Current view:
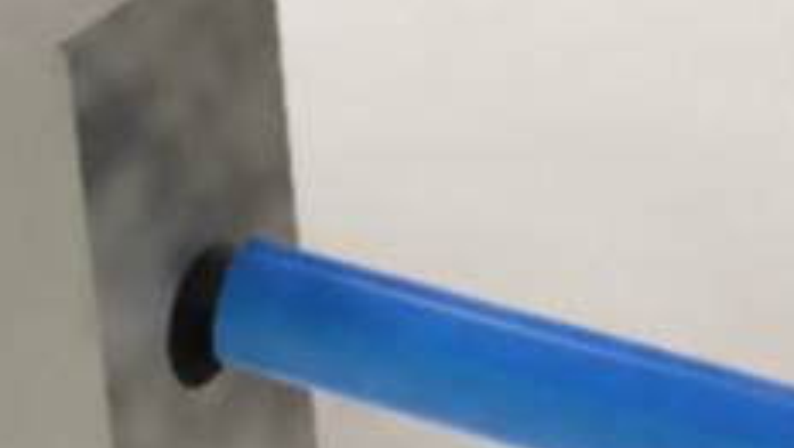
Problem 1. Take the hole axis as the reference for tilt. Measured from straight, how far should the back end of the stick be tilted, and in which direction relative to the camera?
9°, toward the camera

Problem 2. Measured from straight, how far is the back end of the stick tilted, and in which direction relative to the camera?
9°, away from the camera

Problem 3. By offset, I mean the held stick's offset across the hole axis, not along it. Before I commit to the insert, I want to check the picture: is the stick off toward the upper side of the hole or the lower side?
It's off toward the upper side in the picture.

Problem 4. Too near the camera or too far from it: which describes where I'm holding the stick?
Too near the camera.

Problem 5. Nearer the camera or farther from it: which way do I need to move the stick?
Farther from it.

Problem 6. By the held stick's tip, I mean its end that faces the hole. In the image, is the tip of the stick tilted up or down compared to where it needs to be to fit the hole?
up

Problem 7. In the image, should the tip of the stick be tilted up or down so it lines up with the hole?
down
